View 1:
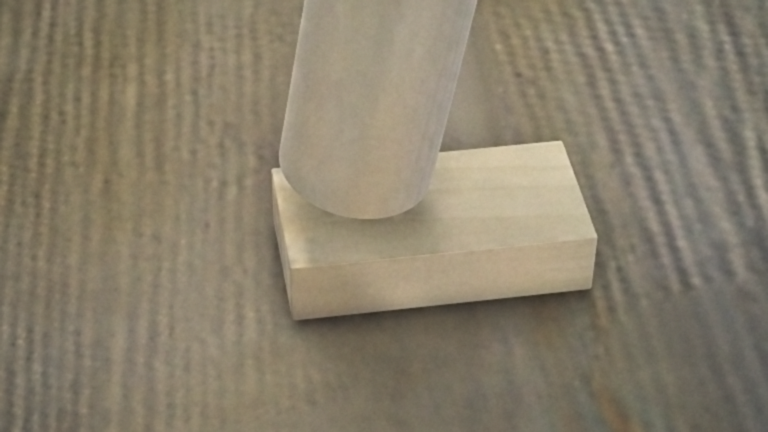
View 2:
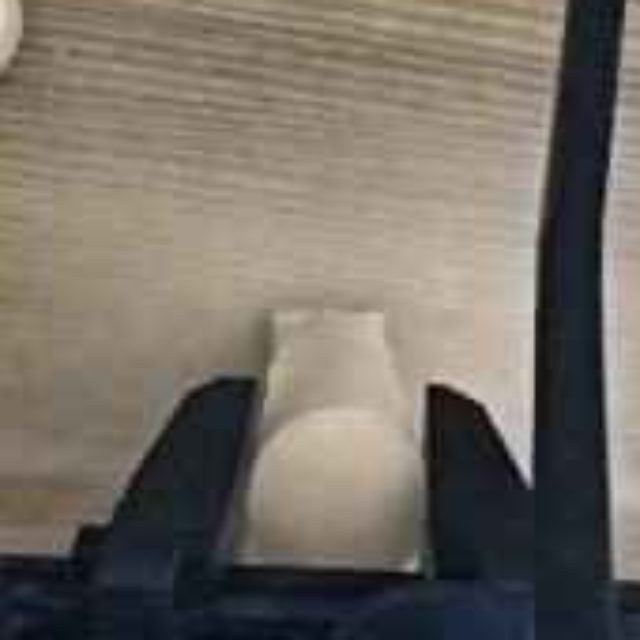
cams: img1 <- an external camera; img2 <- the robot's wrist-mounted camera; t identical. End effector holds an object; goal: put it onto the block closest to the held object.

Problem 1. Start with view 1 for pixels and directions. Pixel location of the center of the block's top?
(431, 201)

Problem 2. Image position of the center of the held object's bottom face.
(355, 163)

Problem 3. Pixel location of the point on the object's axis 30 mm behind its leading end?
(381, 44)

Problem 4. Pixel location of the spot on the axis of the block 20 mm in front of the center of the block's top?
(434, 122)

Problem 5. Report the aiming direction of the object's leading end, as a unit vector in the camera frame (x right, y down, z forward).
[-0.16, 0.70, 0.70]

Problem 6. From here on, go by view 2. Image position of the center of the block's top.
(325, 431)

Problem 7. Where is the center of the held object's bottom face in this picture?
(332, 373)

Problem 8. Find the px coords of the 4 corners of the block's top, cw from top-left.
(272, 308), (386, 312), (379, 559), (259, 557)

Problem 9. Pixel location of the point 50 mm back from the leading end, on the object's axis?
(334, 431)

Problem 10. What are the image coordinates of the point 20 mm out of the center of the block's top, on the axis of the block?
(331, 443)

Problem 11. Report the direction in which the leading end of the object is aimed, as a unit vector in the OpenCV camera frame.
[-0.03, 0.07, 1.00]

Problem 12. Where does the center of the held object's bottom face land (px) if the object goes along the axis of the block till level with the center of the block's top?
(329, 370)

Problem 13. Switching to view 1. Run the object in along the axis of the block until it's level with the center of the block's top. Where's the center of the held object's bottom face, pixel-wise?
(355, 207)

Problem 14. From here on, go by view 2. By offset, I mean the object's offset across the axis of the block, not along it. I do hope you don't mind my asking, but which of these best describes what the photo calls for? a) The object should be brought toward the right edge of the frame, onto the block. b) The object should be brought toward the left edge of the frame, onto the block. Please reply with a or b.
b

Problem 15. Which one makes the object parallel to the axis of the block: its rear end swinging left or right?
Right

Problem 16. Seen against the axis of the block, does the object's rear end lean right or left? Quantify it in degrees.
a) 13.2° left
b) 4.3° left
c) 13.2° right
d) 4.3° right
b

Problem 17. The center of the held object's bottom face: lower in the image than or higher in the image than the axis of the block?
Higher

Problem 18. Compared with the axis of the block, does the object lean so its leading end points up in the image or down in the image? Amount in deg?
Up, 8.0°

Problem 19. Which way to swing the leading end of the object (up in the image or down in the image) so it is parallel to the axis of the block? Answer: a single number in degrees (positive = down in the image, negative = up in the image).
8.0
